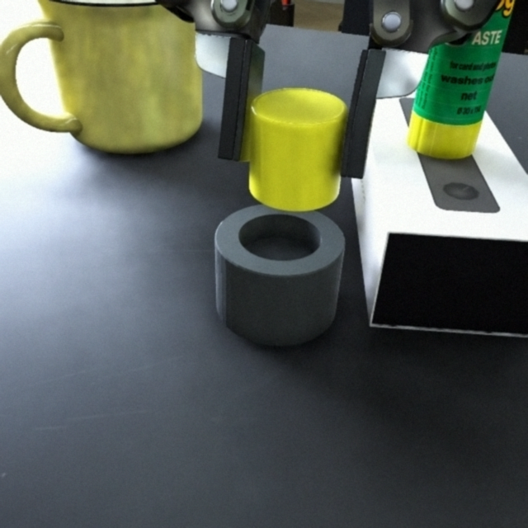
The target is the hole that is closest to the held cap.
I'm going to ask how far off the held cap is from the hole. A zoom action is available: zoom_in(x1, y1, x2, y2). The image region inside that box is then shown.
zoom_in(180, 70, 440, 330)
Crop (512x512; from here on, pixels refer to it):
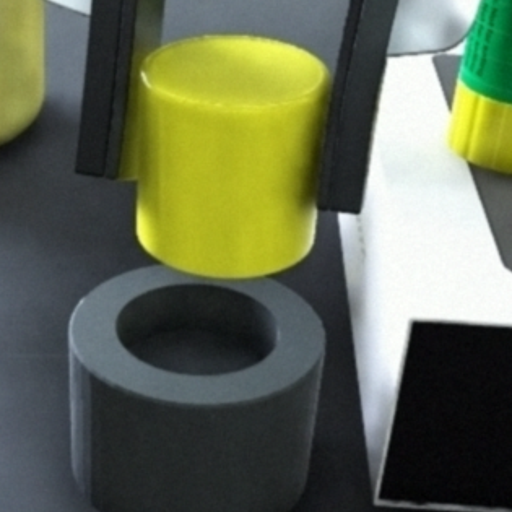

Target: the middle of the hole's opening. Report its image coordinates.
(197, 326)

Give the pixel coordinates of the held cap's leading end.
(225, 231)

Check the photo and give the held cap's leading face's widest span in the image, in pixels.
177 px

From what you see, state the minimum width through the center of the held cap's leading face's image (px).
89 px

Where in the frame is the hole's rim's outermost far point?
(200, 283)

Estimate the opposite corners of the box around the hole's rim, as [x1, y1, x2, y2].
[115, 283, 279, 375]

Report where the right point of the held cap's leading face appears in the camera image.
(313, 236)

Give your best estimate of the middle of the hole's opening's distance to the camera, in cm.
21.2 cm

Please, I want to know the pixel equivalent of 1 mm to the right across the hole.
5.2

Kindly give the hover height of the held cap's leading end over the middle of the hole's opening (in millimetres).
26.1 mm

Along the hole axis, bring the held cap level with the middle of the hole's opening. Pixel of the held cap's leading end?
(216, 355)

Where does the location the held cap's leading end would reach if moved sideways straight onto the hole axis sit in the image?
(204, 205)

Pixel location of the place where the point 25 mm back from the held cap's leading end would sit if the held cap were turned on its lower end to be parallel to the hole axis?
(235, 91)

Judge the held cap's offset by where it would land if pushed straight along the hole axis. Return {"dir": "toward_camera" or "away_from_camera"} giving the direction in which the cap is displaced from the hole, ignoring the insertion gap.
{"dir": "toward_camera"}

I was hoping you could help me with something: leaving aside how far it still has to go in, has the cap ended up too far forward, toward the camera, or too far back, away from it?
forward

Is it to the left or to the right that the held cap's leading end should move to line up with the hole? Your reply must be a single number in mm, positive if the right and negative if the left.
-3.9

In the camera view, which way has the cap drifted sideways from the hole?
To the right

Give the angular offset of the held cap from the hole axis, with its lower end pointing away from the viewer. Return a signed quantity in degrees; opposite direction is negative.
1.1
